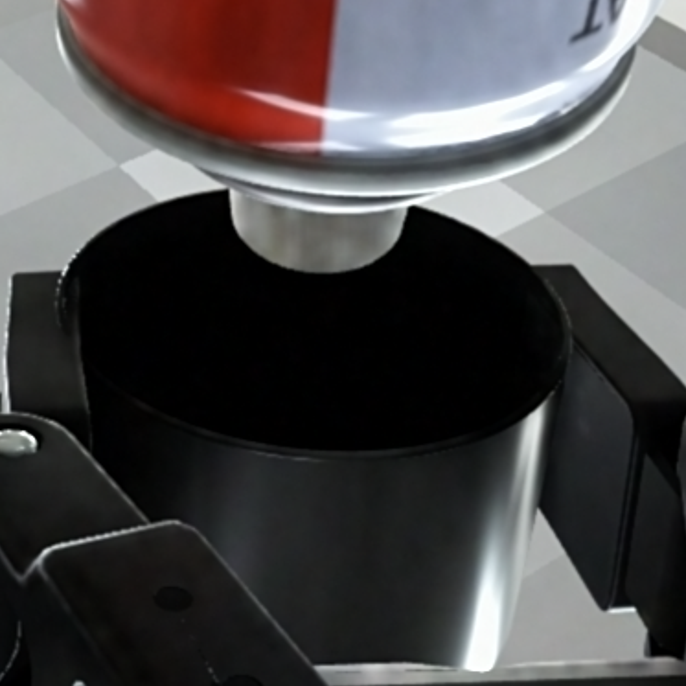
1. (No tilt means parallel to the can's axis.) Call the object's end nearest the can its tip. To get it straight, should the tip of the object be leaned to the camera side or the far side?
Lean it 11° to the camera side.
